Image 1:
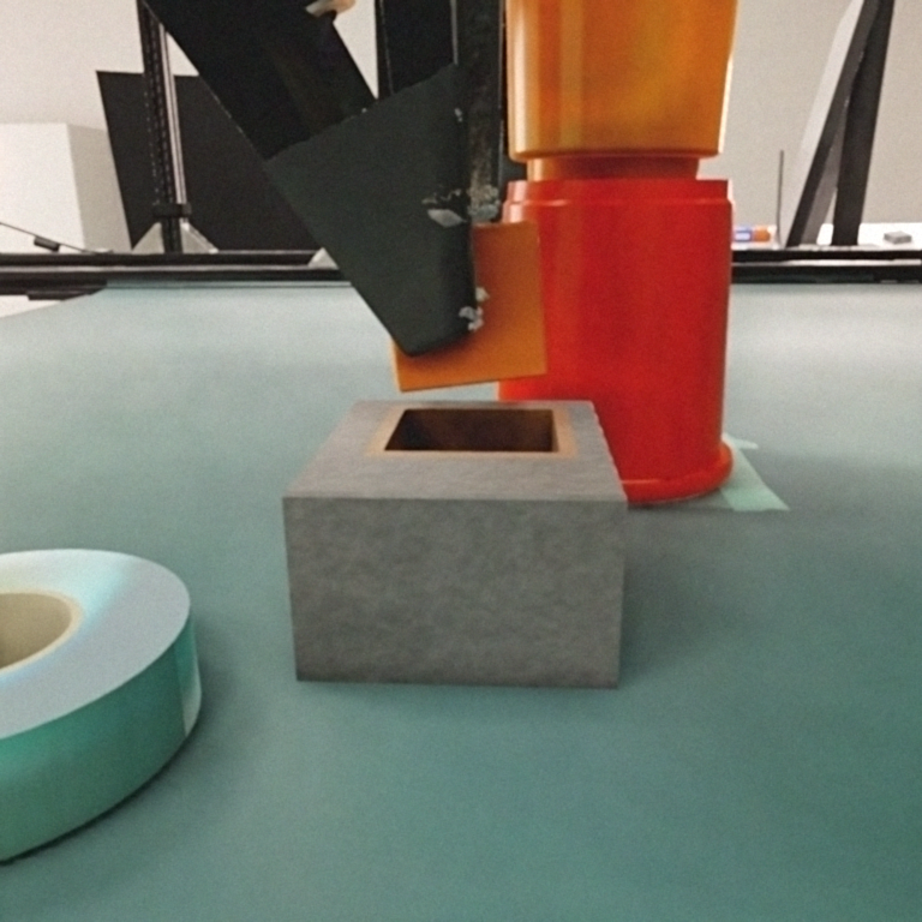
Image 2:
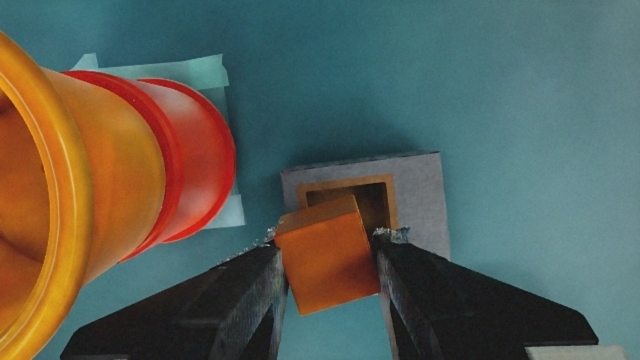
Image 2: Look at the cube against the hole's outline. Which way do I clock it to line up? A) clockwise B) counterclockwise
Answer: A
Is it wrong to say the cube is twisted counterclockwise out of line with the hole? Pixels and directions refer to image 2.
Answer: No
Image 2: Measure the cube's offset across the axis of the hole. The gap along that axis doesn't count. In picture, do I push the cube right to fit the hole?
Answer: Yes
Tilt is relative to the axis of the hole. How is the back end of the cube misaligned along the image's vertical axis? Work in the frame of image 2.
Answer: Tilted down
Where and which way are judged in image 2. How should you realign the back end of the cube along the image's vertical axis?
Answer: Tilt it up
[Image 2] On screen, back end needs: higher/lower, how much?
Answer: Higher, 5°
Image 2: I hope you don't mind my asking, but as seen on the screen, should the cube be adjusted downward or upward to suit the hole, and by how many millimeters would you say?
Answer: Upward, 3.0 mm
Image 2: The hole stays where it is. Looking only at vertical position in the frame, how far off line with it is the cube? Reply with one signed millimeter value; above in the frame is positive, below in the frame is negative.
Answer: -3.0 mm
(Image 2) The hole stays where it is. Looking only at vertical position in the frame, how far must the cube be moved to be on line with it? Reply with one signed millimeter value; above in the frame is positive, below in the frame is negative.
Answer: +3.0 mm
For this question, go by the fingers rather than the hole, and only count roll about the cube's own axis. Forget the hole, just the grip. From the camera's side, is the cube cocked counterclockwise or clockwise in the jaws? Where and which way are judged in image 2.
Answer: counterclockwise
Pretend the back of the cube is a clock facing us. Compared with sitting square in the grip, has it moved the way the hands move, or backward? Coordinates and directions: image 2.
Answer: It has moved backward, 15°.
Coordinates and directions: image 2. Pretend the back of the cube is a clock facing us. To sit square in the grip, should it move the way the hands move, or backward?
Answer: It should move the way the hands move, 15°.
